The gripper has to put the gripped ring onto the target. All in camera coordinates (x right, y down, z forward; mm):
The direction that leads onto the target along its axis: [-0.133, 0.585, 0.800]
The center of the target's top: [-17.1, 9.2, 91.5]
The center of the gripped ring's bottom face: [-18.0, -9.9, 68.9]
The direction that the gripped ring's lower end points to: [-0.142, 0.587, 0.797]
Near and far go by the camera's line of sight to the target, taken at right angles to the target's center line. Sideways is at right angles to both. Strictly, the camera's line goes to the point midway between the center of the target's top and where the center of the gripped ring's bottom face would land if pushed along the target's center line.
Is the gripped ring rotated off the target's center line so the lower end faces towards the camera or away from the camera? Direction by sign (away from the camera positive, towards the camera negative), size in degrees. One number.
-0.2
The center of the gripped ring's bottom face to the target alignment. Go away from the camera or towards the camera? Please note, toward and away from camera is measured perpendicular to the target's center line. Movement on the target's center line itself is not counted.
Towards
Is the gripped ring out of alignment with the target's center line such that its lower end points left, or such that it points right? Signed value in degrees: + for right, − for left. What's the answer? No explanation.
-0.5
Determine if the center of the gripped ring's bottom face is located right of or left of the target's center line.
Left
